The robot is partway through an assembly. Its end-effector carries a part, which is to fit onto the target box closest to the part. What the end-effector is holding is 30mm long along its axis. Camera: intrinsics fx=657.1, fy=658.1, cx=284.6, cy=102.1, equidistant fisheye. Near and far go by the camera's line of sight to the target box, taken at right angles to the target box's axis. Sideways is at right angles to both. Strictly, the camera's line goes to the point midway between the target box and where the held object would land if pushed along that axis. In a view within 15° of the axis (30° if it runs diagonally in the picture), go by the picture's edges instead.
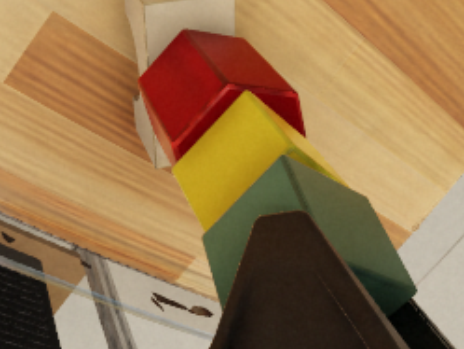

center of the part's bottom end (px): (285, 215)
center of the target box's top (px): (286, 217)
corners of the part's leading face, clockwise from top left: (281, 150), (368, 195), (288, 269), (198, 236)
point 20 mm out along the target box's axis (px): (325, 270)
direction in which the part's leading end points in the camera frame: [-0.29, -0.58, 0.76]
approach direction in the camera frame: [-0.42, -0.46, 0.78]
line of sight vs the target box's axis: 46 deg
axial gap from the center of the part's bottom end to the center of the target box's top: 4.5 mm
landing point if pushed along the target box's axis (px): (277, 204)
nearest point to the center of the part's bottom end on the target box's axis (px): (294, 228)

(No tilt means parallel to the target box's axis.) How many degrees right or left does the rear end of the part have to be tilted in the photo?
10° right.

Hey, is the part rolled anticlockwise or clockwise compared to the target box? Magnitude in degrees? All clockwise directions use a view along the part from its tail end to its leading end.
anticlockwise, 9 deg

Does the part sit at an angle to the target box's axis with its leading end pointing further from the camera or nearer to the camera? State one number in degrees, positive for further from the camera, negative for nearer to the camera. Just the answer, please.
-3

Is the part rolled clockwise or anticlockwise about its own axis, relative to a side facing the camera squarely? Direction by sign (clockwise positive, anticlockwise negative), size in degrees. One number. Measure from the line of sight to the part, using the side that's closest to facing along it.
-32

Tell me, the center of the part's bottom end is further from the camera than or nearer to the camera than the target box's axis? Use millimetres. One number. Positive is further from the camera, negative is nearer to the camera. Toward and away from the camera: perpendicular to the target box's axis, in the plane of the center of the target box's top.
-5.4
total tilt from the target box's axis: 10 deg
